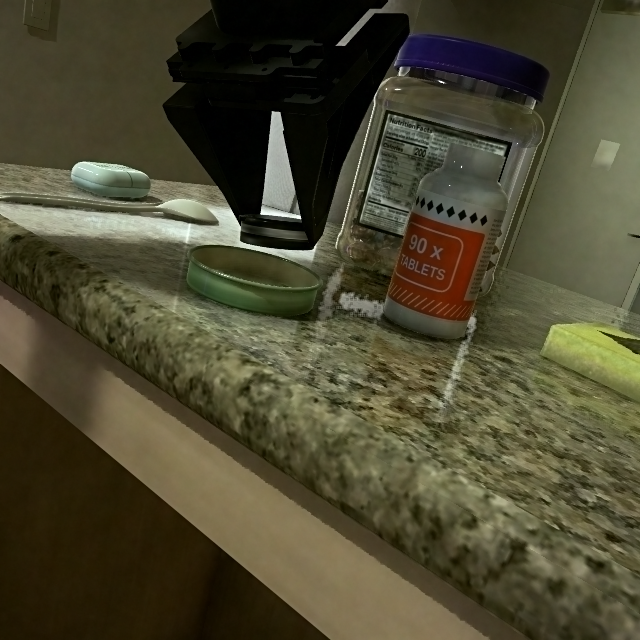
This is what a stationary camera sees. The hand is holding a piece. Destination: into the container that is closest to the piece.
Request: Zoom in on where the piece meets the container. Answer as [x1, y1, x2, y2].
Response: [160, 50, 450, 340]
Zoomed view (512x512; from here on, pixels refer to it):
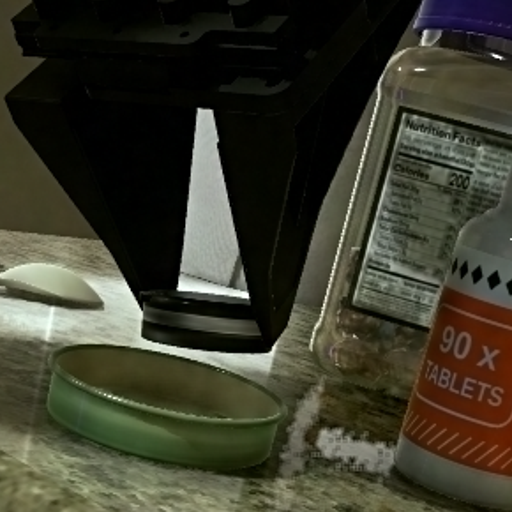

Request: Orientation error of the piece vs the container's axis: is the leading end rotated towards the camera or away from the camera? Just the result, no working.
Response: Towards

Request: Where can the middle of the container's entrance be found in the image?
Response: (170, 379)

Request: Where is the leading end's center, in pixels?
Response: (206, 343)

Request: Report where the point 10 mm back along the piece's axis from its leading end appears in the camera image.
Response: (210, 311)

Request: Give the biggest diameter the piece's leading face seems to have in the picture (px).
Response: 132

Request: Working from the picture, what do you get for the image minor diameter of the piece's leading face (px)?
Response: 14

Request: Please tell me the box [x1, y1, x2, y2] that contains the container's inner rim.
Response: [56, 345, 280, 419]

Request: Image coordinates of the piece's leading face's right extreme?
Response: (271, 351)

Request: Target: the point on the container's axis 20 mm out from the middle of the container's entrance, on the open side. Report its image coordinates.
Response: (185, 316)

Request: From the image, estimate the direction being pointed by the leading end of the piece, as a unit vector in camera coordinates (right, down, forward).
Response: [-0.12, 0.97, 0.22]

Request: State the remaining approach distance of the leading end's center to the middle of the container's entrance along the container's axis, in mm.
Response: 12.5 mm

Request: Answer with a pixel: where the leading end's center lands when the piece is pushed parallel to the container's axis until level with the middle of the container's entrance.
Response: (197, 382)
